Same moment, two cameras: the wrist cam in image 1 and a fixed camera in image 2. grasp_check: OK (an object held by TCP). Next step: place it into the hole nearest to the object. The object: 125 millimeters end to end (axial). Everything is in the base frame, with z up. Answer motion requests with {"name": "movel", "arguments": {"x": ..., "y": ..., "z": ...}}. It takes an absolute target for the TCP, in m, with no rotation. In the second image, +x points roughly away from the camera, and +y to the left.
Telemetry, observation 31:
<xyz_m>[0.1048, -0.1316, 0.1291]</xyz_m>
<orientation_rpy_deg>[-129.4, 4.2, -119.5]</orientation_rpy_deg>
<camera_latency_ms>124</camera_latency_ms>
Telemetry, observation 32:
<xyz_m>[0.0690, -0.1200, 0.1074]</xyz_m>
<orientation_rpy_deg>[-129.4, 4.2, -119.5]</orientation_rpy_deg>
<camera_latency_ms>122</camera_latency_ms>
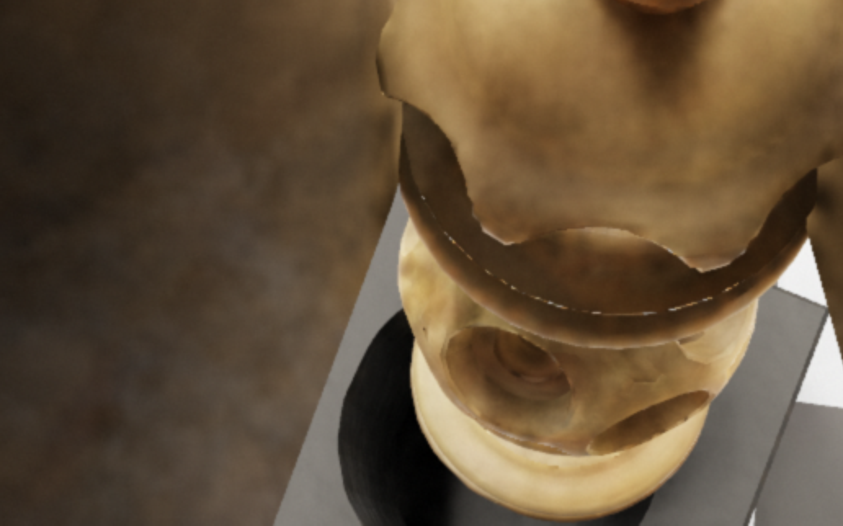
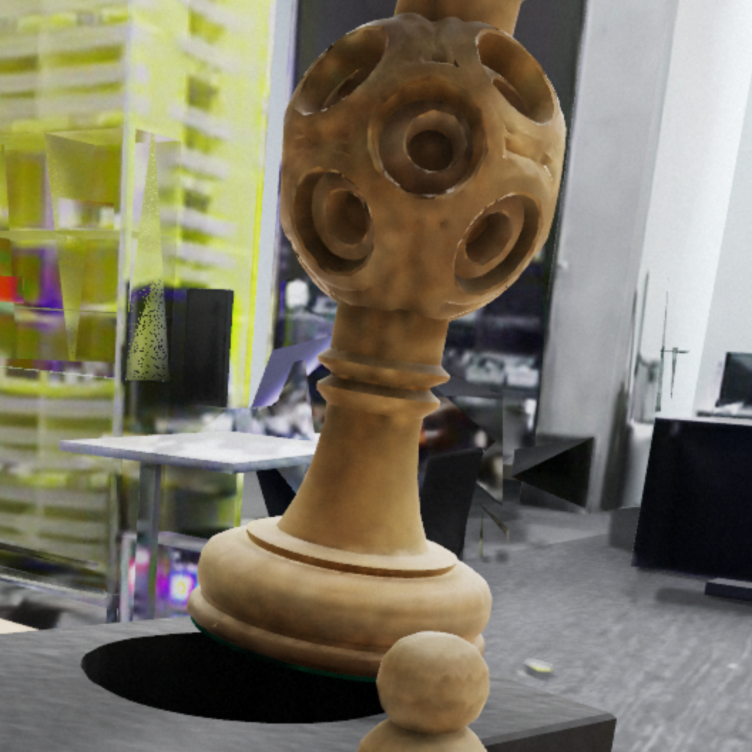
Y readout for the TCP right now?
-0.1200

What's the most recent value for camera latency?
122 ms

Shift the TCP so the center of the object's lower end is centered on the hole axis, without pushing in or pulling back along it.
{"name": "movel", "arguments": {"x": 0.0663, "y": -0.1100, "z": 0.1074}}
